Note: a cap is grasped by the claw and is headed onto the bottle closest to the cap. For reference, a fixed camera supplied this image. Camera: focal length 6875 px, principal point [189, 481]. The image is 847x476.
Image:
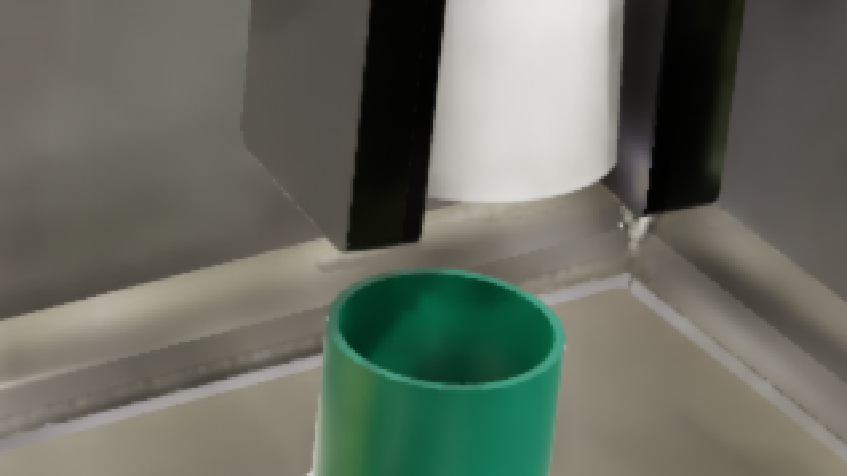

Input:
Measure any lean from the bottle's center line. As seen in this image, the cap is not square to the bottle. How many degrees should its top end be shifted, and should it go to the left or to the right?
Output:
4 degrees, to the right

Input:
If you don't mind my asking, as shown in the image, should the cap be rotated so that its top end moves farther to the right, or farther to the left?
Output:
Its top end should move 4° farther to the right.

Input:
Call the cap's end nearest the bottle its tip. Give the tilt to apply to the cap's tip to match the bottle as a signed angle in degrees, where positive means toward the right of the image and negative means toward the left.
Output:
-4°

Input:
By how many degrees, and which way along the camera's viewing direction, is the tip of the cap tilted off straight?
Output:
6° toward the camera

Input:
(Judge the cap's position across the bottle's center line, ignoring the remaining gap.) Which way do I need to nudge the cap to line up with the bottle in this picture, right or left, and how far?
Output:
Left, 1.1 mm

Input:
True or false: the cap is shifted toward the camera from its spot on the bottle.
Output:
True

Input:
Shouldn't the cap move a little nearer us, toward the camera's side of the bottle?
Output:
No

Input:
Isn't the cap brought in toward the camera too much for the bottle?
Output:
Yes
